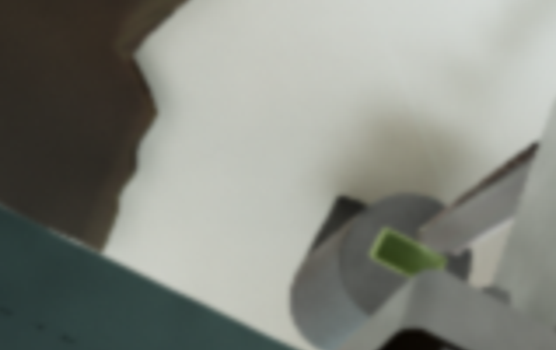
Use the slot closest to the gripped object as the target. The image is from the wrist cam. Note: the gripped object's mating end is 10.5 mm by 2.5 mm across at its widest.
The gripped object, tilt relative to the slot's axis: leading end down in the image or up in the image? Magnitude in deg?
down, 6.5°

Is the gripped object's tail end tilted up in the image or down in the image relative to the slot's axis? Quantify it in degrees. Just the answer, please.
up, 6.5°

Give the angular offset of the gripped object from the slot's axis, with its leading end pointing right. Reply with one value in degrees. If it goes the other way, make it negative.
-5.4

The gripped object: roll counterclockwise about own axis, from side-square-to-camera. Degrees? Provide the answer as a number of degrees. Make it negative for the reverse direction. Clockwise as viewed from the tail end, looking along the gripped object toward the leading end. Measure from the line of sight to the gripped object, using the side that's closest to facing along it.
29.8

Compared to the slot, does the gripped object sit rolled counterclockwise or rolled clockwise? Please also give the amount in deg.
0.0°
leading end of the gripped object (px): x=428, y=248
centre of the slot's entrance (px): x=409, y=257
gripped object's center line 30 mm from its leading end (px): x=496, y=200
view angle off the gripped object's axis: 30.6°
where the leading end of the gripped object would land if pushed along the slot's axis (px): x=408, y=260
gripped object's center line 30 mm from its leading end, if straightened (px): x=481, y=214
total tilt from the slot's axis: 8.5°
